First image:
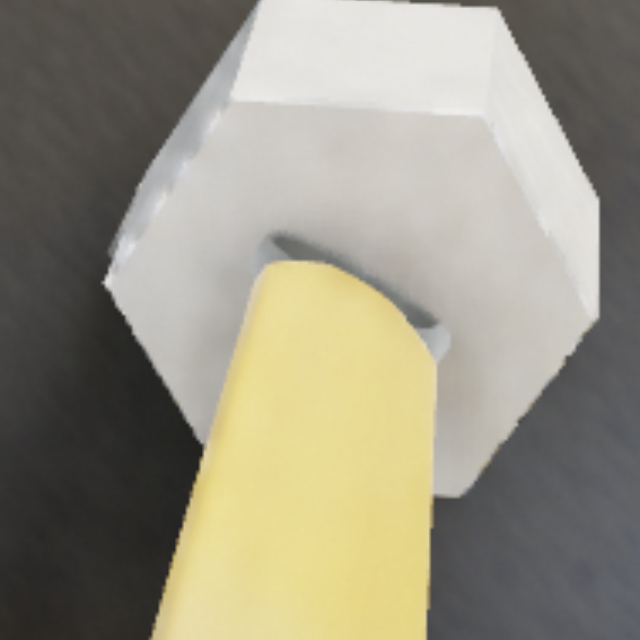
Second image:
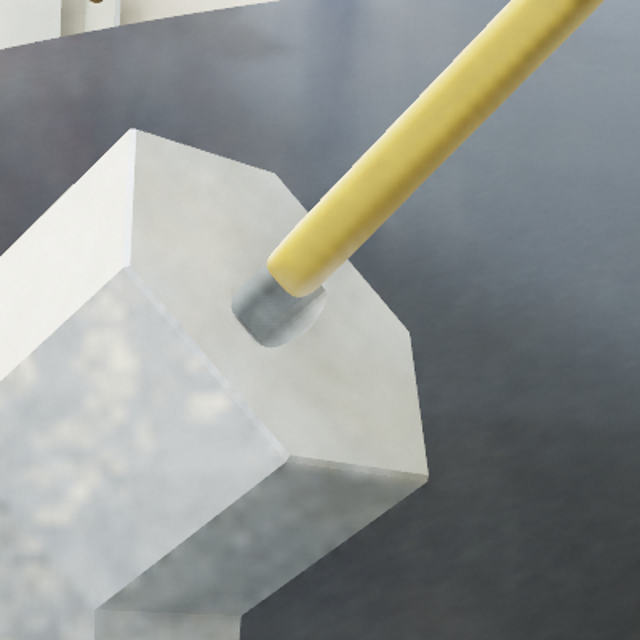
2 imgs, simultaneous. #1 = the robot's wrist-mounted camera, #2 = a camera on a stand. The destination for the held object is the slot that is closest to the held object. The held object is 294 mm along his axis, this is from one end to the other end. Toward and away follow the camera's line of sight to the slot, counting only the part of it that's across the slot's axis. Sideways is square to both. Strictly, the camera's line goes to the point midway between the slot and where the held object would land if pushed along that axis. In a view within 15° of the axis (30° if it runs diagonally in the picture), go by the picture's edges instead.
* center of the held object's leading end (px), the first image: (348, 306)
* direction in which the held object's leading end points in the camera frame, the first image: [0.06, -0.37, 0.93]
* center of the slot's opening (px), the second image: (281, 301)
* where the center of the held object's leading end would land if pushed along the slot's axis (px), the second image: (269, 291)
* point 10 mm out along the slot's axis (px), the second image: (348, 245)
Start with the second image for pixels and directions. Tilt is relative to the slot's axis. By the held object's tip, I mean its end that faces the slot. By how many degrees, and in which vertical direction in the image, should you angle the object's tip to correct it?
3° up
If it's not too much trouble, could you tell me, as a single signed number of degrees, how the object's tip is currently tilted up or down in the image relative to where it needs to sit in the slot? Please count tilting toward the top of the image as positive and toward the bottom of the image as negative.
-3°
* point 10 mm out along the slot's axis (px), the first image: (340, 348)
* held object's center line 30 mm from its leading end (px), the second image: (502, 71)
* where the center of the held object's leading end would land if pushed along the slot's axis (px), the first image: (351, 288)
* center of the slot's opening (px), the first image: (349, 303)
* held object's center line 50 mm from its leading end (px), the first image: (301, 533)
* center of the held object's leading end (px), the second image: (297, 268)
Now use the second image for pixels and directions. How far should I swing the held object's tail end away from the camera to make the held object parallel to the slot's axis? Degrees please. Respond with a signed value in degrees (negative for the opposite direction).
+1
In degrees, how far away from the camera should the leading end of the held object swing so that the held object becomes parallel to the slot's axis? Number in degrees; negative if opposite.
-1
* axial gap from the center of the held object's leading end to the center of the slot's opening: 4.2 mm
